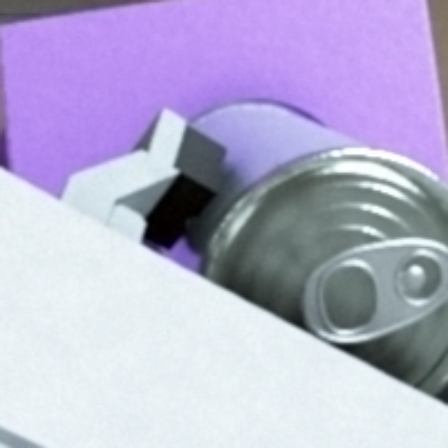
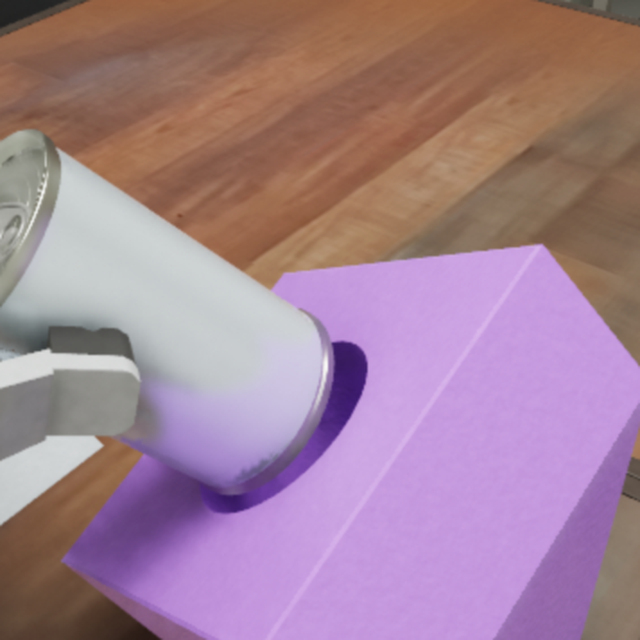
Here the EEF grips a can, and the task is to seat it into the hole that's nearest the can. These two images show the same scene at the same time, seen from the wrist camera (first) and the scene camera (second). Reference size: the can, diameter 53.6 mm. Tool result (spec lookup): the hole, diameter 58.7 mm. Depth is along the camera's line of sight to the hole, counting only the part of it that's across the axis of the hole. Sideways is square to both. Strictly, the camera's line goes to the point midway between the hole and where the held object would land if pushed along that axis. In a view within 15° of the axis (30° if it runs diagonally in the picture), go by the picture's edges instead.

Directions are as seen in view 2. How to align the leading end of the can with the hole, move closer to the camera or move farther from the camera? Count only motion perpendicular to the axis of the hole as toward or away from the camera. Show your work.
Leading end at (260, 401), hole at (280, 424)
Gap along the axis ≈ 7.9 mm
Pushed straight in, it lands at (279, 419)
Its miss has a component of 4.0 px farther from the camera
Scale that way ≈ 1.57 px/mm
Offset = 4.0 / 1.57 = 2.5 mm
Answer: closer

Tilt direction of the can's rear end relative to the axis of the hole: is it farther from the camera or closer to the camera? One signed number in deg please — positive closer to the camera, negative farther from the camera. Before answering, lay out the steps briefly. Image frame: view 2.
If it were straight, the can would be seen about 67° from end-on
It's seen about 54° from end-on
Its rear end leans 67 - 54 = 13° closer to the camera, so its leading end points farther from the camera
Answer: +13
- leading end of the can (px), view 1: (246, 199)
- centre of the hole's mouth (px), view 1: (255, 204)
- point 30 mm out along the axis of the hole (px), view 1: (257, 200)
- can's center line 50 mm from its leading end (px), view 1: (293, 247)
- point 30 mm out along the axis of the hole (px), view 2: (203, 350)
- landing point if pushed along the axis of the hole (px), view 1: (246, 200)

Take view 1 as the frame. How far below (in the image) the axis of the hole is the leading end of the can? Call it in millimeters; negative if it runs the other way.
-1.0

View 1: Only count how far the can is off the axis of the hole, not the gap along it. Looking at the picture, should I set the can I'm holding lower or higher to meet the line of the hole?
lower
